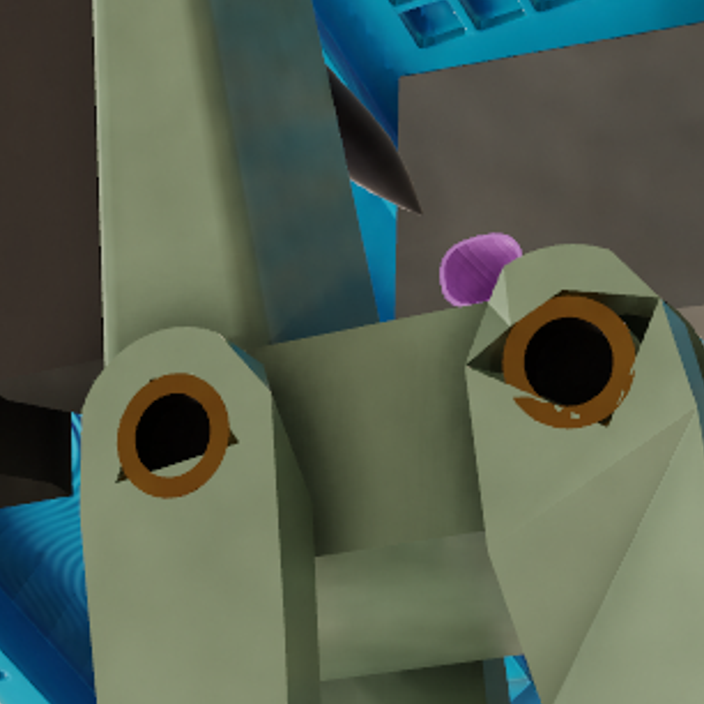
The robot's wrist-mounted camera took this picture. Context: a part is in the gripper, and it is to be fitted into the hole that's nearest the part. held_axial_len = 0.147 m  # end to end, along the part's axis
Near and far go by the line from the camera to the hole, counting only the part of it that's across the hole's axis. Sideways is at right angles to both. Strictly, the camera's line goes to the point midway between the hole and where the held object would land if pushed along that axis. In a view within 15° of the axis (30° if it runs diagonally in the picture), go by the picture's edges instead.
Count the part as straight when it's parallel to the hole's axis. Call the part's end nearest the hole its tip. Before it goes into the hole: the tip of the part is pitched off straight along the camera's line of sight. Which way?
Away from the lens
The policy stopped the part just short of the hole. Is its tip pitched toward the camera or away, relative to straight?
Its tip is pitched away from the camera.
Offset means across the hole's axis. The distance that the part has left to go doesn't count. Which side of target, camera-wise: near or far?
Near.
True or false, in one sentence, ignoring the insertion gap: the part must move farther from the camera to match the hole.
True, it must move farther from the camera.
